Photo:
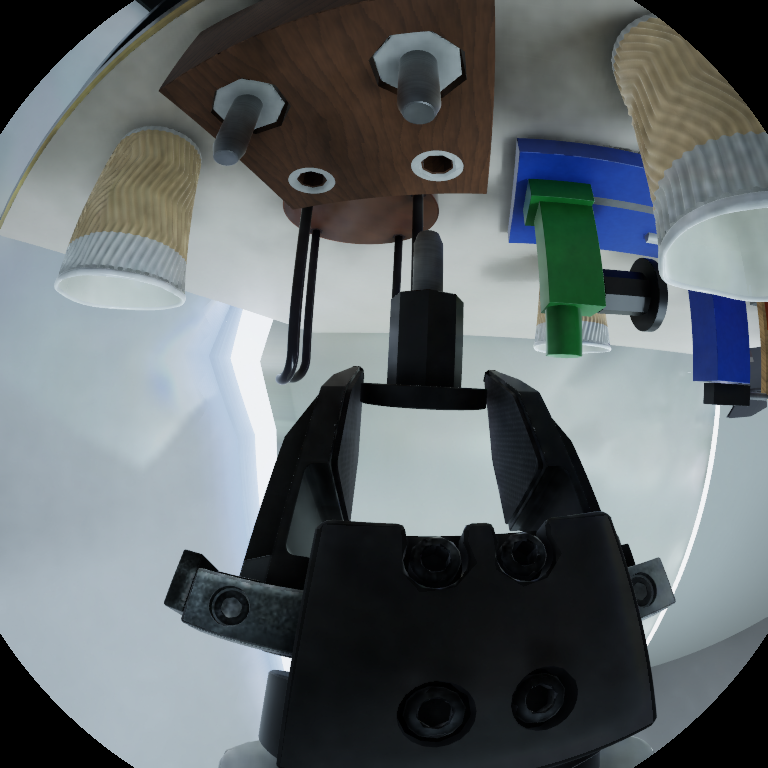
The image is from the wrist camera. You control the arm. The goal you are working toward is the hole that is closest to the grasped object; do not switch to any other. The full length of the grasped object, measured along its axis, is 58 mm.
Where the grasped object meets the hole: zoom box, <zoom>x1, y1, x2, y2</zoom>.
<zoom>300, 130, 570, 400</zoom>
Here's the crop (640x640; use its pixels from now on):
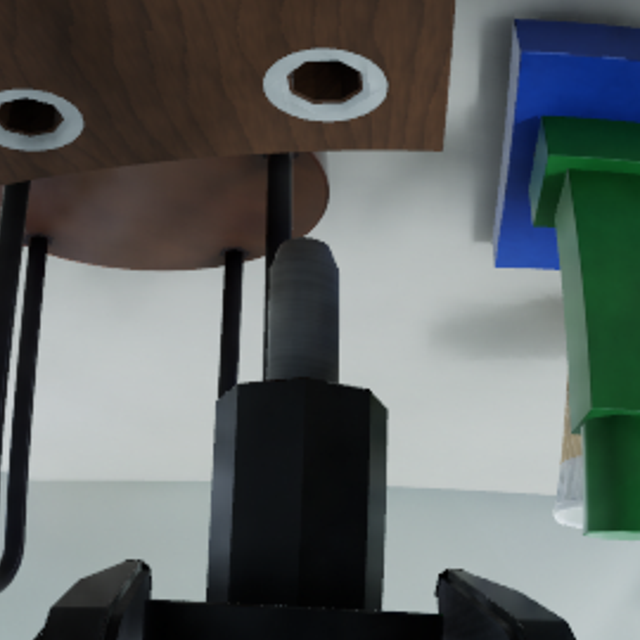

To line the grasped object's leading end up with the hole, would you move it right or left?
right

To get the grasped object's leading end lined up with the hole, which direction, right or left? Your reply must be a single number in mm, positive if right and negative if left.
+3.5

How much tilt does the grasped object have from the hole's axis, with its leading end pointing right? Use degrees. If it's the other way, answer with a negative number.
0

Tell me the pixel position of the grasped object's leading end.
(304, 247)

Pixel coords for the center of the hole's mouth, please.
(325, 87)

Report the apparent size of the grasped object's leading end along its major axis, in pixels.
57

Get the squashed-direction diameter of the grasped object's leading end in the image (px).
25

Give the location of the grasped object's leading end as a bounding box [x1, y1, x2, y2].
[276, 234, 333, 259]

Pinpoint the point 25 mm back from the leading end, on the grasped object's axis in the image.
(301, 409)

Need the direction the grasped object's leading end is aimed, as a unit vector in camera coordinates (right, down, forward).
[0.05, -1.00, 0.00]

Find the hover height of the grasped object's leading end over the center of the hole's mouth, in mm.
31.3

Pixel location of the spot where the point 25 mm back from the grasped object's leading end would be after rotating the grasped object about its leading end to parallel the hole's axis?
(302, 409)

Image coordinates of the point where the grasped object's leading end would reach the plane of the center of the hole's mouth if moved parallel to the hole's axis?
(303, 84)
